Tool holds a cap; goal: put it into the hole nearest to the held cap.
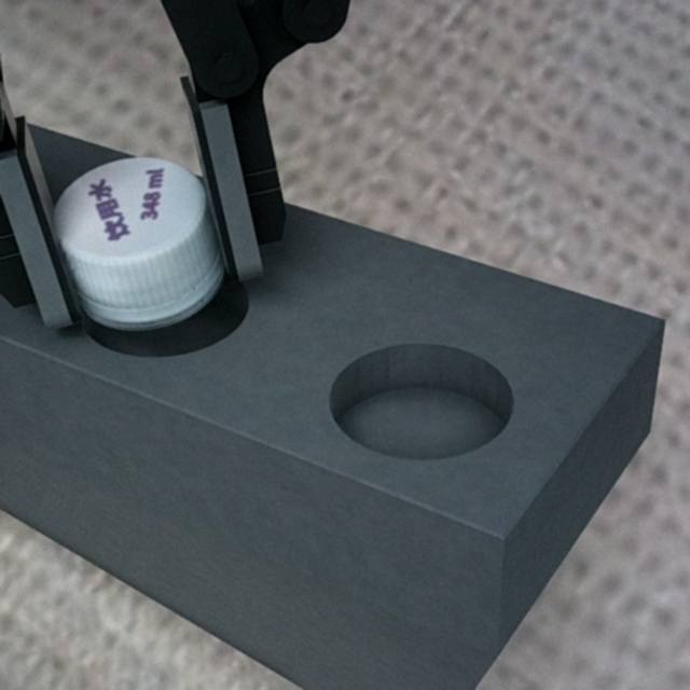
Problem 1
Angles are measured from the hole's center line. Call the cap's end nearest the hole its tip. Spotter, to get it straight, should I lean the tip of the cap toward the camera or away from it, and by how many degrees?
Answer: Toward the camera, 10°
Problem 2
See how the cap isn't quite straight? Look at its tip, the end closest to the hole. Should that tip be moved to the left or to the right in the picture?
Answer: Left
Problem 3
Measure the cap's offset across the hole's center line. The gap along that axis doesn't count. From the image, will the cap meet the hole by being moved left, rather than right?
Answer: No
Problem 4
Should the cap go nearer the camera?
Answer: Yes
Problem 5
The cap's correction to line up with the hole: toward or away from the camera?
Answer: Toward
